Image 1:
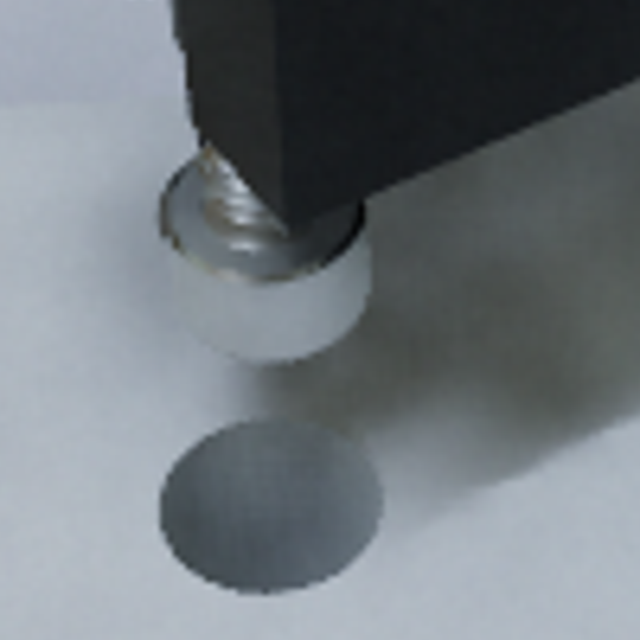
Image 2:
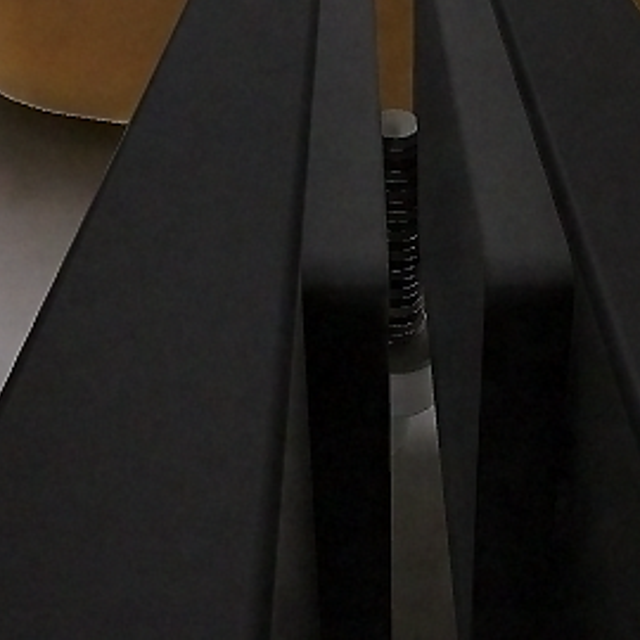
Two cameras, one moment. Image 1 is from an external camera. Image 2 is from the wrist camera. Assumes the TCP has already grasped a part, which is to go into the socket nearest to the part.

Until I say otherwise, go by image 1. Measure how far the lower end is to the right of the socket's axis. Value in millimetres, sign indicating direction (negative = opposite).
1.1

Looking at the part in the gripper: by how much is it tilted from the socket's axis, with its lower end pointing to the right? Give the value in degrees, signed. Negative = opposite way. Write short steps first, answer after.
Lower end at [272, 294]
10 mm back along its center line: [256, 125]
If it were straight, that would be at [255, 121]
The difference has a component of 0.9 px to the right
At about 24.77 px/mm, that's 0.9 / 24.77 = 0.0 mm
Its top leans asin(0.0 / 10) = 0° that way
=> 0

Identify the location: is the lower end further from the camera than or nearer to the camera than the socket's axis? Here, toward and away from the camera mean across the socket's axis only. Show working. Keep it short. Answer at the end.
Image 1: lower end at [272, 294], socket at [270, 504]
Image 2: lower end at [397, 375], socket at [355, 414]
Let g be the gap along the axis, d the offset away from image 1's camera, and s the offset to the right in image 1
s ≈ 1.1 mm
In image 1 it looks 9.0 mm out along the axis: 0.63 g + 0.77 d - 0.01 s = 9.0
In image 2 it looks 2.9 mm out along the axis: 0.61 g - 0.36 d - 0.7 s = 2.9
Solving: g = 8.7 mm, d = 4.6 mm
=> Further
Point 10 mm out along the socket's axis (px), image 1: [253, 353]
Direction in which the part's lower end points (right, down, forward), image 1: [0.03, 0.55, 0.83]
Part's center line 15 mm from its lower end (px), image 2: [396, 238]
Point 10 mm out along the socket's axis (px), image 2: [355, 333]
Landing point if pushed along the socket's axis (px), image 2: [395, 446]
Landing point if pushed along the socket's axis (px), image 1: [285, 424]

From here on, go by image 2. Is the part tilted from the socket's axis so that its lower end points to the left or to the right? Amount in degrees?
1° right

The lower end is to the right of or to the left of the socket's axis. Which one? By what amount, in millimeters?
3.7 mm right

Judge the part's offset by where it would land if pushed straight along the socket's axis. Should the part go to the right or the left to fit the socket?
It should go to the left.
